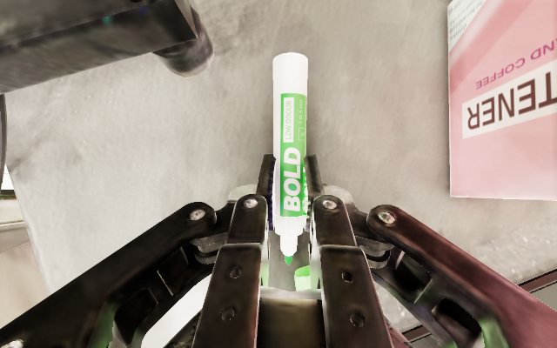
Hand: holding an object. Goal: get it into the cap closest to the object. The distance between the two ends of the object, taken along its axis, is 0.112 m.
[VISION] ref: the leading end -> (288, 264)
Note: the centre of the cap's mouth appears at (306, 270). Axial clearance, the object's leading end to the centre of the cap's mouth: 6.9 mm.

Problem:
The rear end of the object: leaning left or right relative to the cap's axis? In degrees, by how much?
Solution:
right, 12°
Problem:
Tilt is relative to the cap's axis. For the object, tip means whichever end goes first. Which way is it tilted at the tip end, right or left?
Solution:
left
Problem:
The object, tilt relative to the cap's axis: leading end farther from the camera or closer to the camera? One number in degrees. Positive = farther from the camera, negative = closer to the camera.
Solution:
9
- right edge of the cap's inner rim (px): (318, 268)
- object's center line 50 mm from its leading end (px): (289, 177)
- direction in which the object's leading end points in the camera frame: [0.00, 1.00, 0.08]
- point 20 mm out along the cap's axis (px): (299, 236)
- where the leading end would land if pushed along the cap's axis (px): (291, 276)
